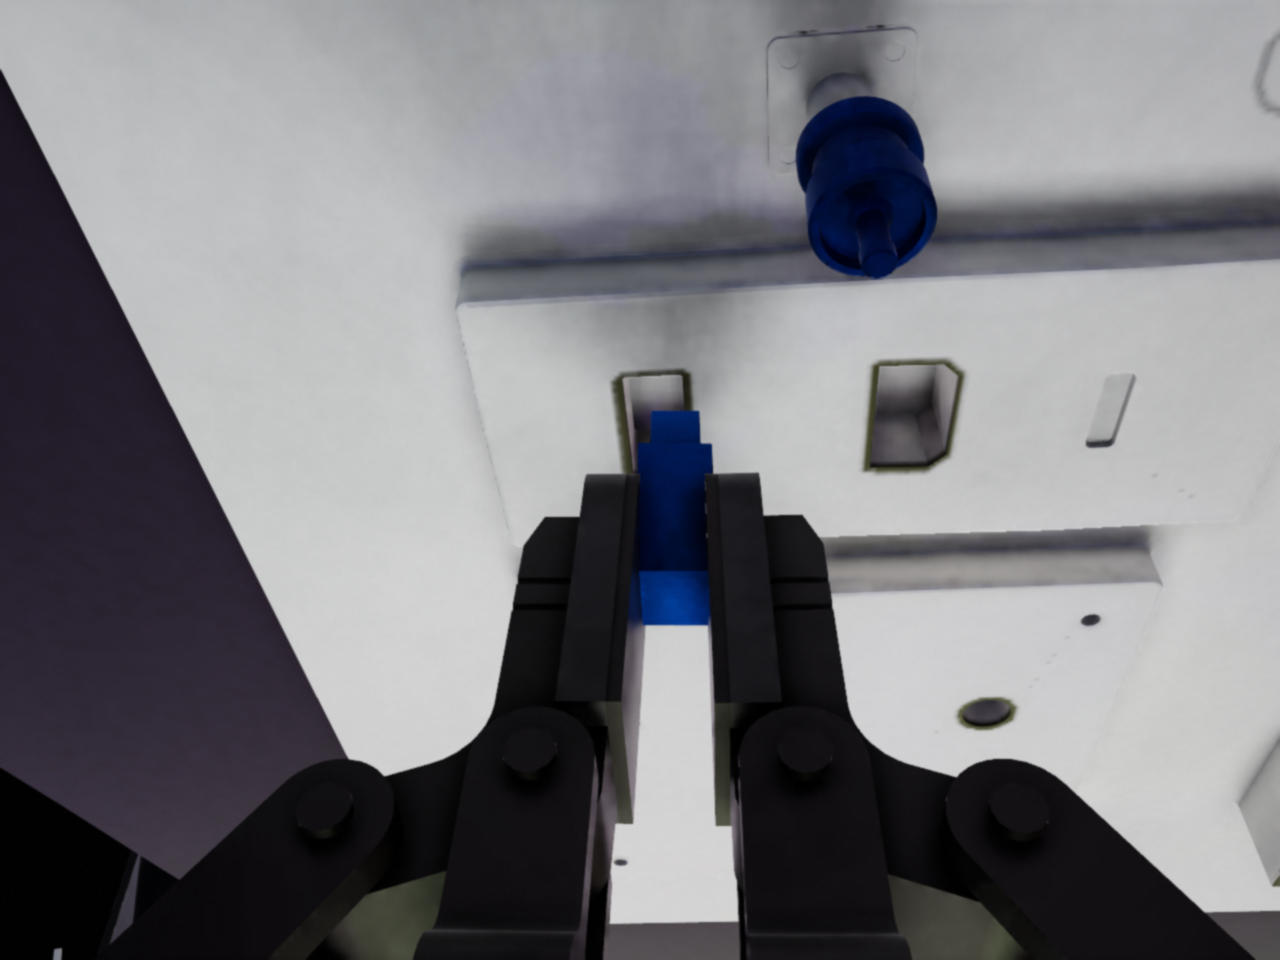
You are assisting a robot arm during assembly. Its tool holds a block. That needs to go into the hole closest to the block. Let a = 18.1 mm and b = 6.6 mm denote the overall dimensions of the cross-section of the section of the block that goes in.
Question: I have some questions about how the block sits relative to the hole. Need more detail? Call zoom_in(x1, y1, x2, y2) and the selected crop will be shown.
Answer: zoom_in(470, 250, 930, 710)
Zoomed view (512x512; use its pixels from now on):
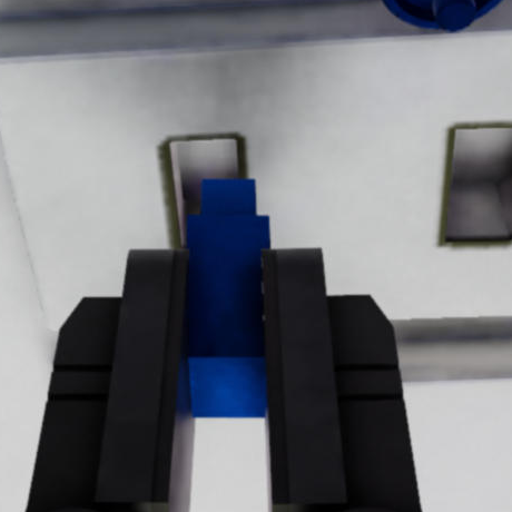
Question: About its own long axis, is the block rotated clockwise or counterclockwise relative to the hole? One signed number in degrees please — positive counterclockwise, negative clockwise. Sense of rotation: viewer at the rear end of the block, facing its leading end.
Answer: -1
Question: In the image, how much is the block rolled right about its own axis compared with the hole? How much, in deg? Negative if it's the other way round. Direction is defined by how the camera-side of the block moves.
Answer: 1
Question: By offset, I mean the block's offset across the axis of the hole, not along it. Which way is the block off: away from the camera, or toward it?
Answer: toward
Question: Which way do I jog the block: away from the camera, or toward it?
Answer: away
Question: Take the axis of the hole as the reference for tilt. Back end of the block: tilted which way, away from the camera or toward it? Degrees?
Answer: Toward the camera, 6°
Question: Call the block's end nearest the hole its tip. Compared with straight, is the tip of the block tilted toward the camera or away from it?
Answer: The tip is tilted 6° away from the camera.
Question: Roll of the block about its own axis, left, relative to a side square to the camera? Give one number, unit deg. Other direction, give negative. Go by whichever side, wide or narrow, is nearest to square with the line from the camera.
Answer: 2
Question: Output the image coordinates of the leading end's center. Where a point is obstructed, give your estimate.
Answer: (231, 235)
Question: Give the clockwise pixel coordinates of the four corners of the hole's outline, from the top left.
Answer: (168, 142), (236, 139), (244, 251), (181, 254)
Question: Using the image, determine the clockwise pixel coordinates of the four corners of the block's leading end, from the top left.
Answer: (201, 178), (255, 177), (259, 288), (209, 289)
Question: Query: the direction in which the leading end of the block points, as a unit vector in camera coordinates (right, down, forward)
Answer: [0.02, -0.65, 0.76]
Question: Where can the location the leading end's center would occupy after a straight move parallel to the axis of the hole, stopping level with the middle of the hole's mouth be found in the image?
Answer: (230, 182)
